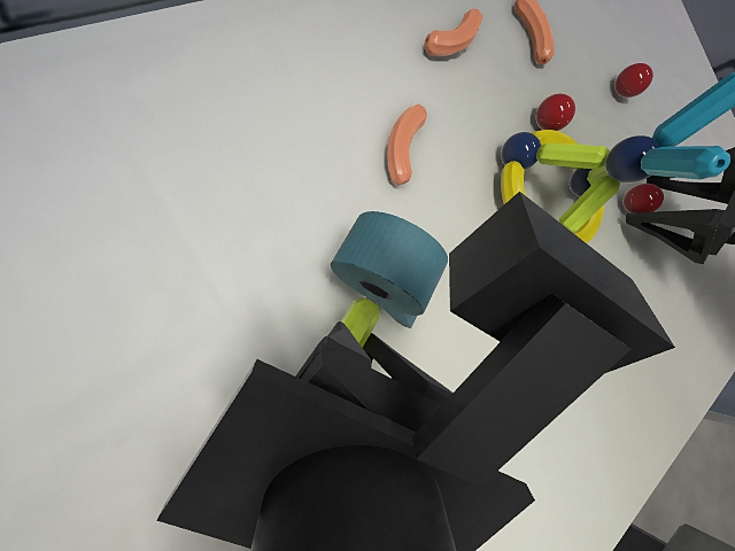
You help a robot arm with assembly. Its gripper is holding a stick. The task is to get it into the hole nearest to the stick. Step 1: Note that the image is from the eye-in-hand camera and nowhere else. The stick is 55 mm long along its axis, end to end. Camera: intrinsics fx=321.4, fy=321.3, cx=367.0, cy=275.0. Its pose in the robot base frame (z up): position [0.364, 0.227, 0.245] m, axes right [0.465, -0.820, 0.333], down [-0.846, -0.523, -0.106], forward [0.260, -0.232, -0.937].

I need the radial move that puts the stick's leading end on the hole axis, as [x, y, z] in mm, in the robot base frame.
[0.0, -0.3, -3.5]
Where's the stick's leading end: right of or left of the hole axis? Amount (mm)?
Right, 1 mm
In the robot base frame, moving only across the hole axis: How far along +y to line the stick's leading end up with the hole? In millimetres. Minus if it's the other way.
0
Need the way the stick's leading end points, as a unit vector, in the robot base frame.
[0.97, 0.03, 0.25]
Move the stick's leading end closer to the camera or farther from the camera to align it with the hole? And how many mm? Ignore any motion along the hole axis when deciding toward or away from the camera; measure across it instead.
Can't tell exactly from this view: probably between 0 mm and 13 mm farther. I'd look again from closer, or from another side.
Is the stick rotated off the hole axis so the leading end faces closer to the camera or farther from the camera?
Closer
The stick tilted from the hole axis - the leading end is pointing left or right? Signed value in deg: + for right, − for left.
2
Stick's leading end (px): (371, 301)
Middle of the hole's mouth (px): (375, 290)
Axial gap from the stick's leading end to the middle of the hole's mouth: 8 mm
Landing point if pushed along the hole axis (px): (377, 289)
